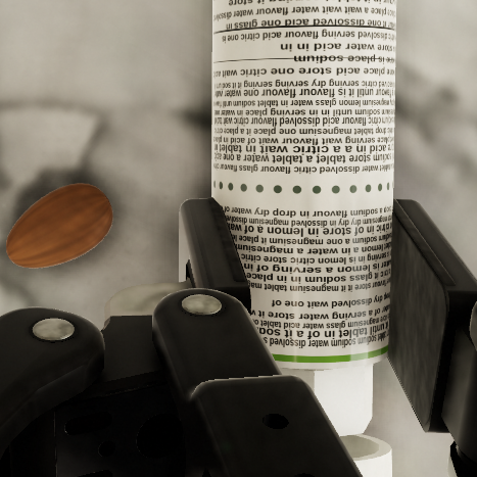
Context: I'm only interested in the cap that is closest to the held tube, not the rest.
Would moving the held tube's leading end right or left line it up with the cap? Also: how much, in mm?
0 mm
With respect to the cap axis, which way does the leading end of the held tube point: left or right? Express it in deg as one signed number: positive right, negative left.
-1.0
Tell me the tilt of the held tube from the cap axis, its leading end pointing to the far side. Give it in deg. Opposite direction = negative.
+6.8
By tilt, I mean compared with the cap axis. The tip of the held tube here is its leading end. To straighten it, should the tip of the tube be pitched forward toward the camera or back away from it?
The tip should be pitched forward toward the camera.
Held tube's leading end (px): (299, 417)
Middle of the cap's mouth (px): (301, 443)
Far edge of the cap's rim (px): (301, 429)
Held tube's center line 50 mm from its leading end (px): (302, 114)
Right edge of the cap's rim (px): (380, 446)
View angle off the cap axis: 78.8 deg
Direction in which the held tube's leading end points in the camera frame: [0.00, 1.00, 0.07]
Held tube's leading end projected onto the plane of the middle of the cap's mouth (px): (299, 443)
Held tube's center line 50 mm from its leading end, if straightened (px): (297, 116)
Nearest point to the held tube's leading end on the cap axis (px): (301, 417)
